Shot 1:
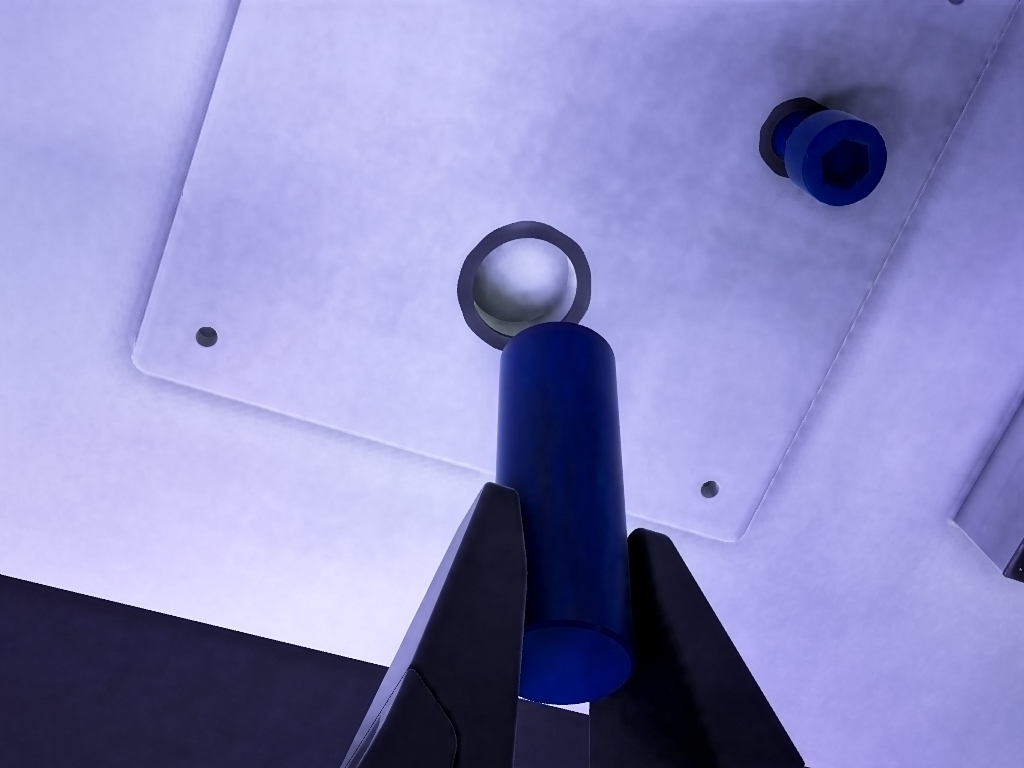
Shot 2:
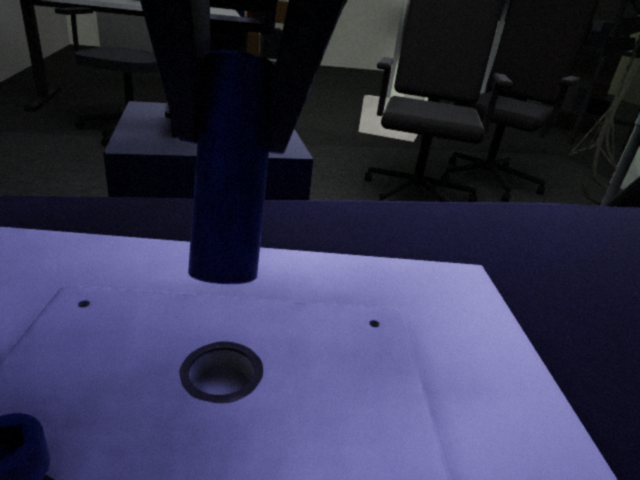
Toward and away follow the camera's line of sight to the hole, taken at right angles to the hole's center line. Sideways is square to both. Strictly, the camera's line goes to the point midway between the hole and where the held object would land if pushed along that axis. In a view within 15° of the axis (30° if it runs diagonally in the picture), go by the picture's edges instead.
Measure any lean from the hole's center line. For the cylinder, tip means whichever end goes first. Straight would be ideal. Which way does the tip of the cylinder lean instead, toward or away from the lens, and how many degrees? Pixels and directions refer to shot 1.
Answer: Toward the lens, 14.8°
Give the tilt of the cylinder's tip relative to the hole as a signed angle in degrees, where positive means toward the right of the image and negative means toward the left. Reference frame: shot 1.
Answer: +15.9°
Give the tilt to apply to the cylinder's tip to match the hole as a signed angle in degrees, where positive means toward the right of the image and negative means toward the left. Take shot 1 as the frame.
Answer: -15.9°
